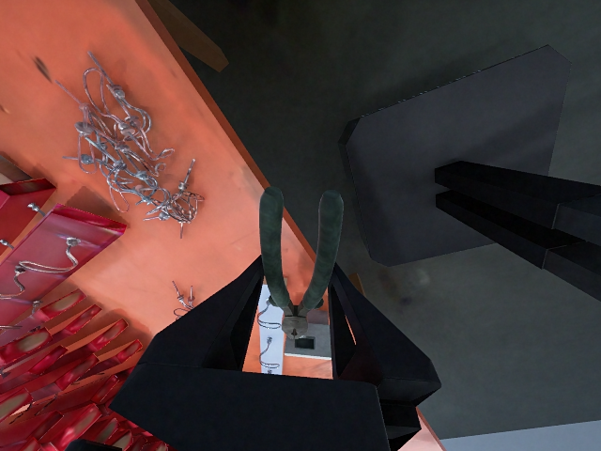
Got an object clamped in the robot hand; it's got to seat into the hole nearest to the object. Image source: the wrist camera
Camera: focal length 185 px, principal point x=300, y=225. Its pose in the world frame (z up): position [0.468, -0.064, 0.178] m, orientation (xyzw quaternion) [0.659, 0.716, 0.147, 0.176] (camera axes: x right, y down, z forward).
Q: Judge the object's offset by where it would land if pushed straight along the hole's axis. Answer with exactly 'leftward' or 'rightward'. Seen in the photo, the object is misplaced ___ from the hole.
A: leftward
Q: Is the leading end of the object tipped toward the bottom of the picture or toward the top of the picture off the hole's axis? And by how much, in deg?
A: Down, 11.2 deg
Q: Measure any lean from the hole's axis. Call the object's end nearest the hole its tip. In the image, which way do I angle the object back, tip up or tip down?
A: Tip up
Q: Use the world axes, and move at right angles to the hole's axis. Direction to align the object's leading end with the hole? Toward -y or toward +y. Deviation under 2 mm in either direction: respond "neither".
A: +y
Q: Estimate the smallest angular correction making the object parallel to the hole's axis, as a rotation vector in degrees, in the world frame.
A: [0, 11, -1]
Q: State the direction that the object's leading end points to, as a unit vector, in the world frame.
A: [0.98, 0.01, -0.21]
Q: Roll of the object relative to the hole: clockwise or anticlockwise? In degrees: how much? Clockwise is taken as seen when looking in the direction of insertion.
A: Anticlockwise, 1.8 deg
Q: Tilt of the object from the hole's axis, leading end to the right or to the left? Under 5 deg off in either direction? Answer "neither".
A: neither
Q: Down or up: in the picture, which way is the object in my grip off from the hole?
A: up
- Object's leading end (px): x=294, y=336
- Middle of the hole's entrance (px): x=305, y=342
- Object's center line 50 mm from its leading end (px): x=295, y=313
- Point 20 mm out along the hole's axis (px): x=306, y=338
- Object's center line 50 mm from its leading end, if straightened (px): x=295, y=325
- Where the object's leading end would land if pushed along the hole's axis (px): x=293, y=338
